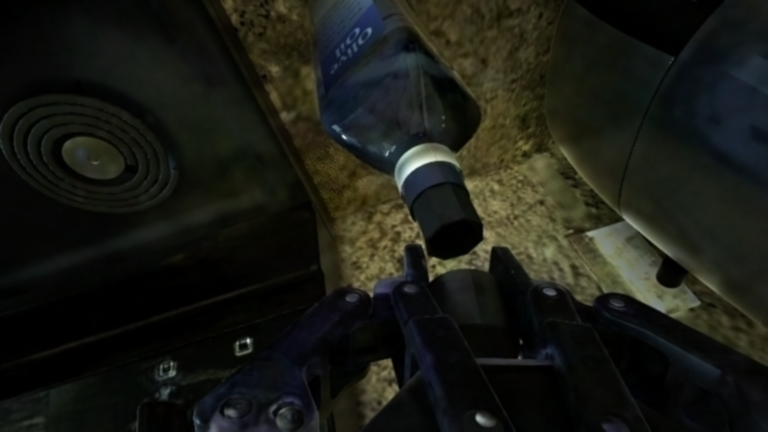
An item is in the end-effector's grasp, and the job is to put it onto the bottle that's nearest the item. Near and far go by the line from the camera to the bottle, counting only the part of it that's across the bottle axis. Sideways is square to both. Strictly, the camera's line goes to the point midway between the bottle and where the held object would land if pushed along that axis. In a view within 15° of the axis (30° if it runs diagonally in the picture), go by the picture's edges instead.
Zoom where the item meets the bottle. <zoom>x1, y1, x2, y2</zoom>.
<zoom>340, 180, 550, 390</zoom>
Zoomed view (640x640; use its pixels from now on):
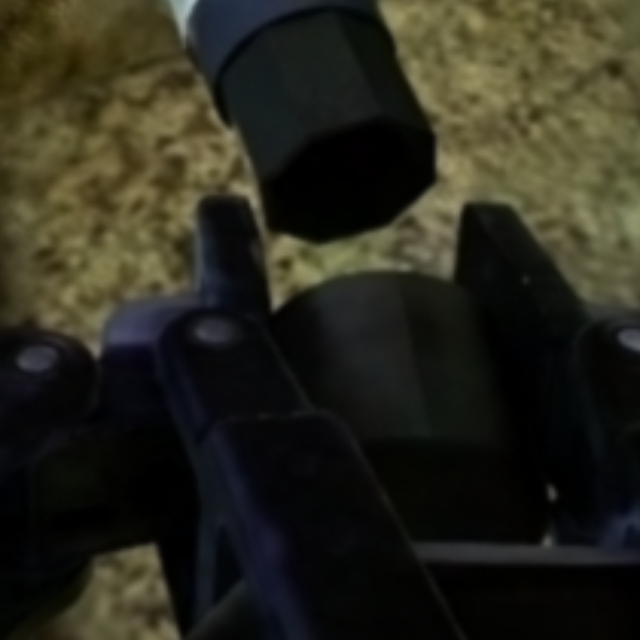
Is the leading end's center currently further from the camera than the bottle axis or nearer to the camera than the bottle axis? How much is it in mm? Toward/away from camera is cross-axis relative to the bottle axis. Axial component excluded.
5.3 mm further
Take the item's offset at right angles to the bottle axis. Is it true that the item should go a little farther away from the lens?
No
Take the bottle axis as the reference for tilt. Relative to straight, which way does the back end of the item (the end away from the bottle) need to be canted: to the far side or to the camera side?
Far side
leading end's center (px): [375, 360]
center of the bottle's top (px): [348, 183]
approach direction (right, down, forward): [-0.19, -0.70, 0.69]
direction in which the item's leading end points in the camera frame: [0.03, -0.58, 0.82]
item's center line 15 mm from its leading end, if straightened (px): [416, 466]
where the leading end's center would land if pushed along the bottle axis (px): [320, 219]
